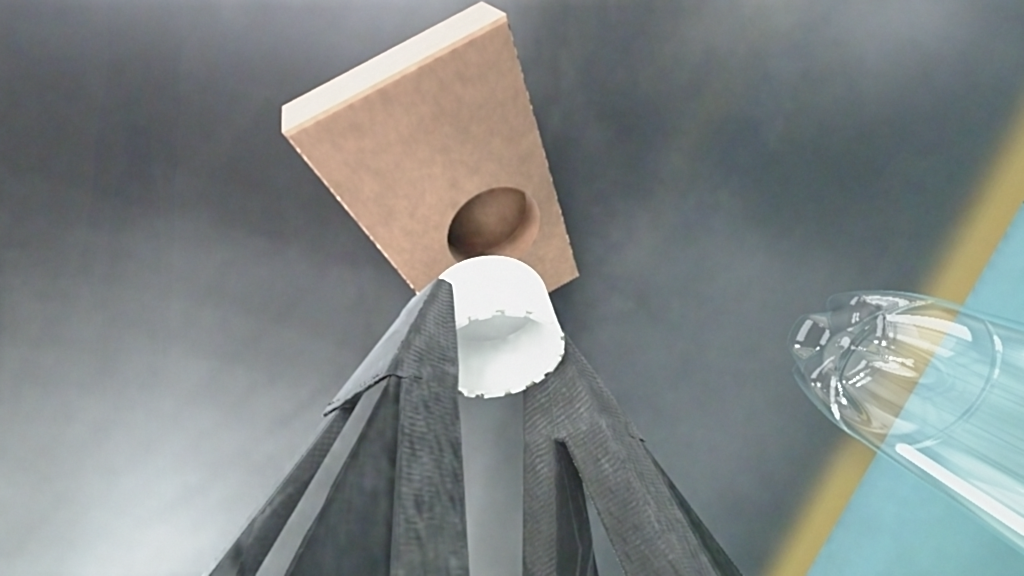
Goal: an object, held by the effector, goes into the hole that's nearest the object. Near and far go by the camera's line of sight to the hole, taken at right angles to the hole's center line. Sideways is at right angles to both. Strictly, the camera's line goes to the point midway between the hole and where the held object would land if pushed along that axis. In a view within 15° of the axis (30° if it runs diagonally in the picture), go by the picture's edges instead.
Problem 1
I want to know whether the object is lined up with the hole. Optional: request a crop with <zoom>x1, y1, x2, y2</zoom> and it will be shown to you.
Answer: <zoom>270, 100, 550, 380</zoom>
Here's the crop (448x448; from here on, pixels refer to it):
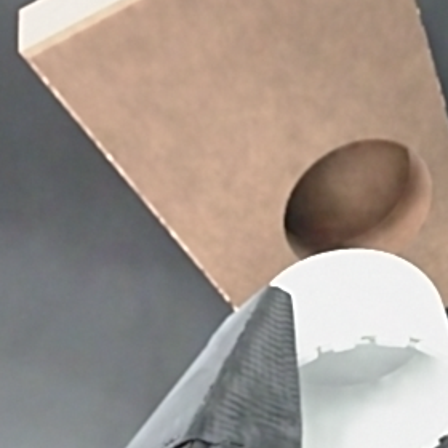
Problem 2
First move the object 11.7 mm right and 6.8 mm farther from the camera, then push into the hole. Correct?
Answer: No. Tilt the object's back end 11 degrees right and 5 degrees farther from the camera, pivoting on its leading end. Then make that move, and guide it straight in.
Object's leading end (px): [346, 320]
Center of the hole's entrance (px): [360, 211]
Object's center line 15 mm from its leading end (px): [359, 395]
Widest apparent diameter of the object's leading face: 189 px
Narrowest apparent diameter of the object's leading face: 133 px
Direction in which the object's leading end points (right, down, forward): [-0.17, -0.68, 0.71]
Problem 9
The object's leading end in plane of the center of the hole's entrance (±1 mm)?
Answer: No
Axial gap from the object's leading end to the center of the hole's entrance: 29.1 mm
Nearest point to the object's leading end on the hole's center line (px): [422, 308]
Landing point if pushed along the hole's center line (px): [293, 217]
